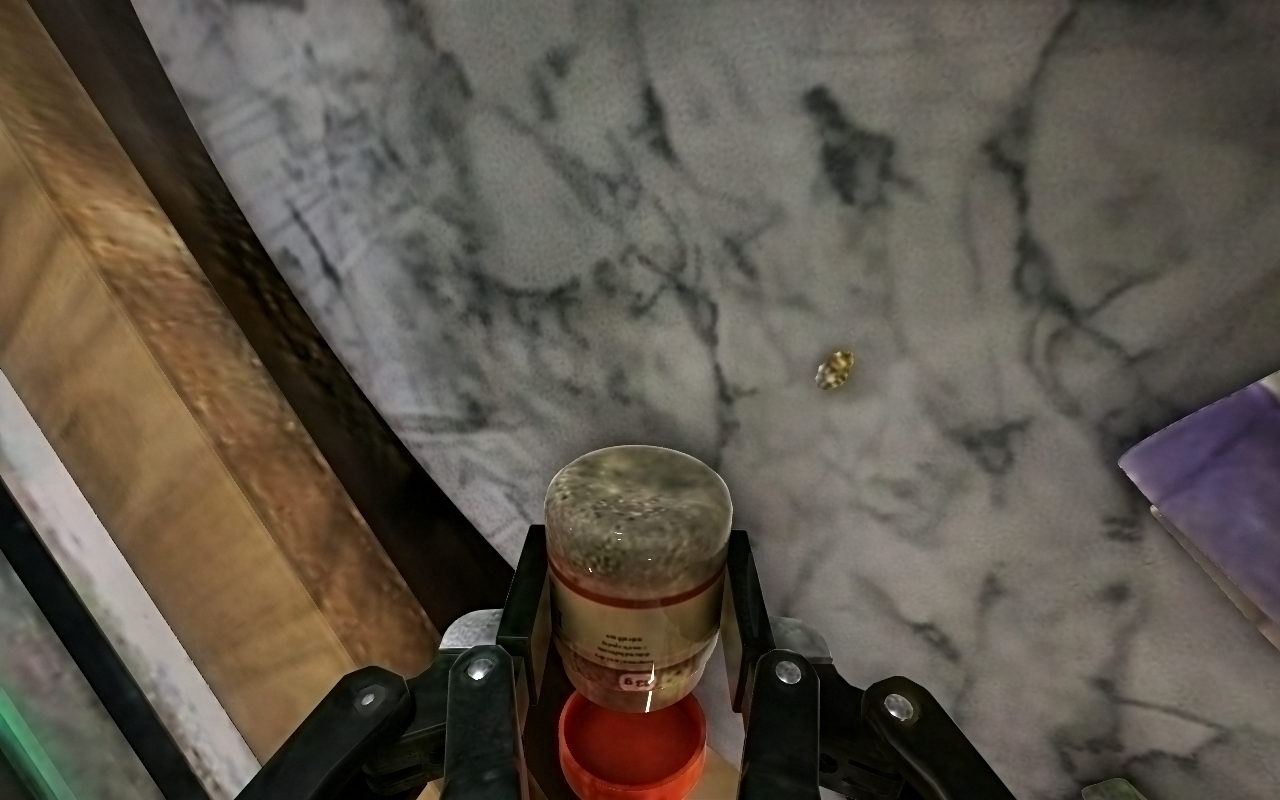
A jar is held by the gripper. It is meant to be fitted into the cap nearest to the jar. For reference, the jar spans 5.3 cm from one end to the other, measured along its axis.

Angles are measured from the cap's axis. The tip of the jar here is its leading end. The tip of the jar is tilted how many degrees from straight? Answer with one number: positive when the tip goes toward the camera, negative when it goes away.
-7.4°
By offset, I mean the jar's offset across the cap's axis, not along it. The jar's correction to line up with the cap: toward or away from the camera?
Away
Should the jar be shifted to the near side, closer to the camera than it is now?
No
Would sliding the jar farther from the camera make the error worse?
No
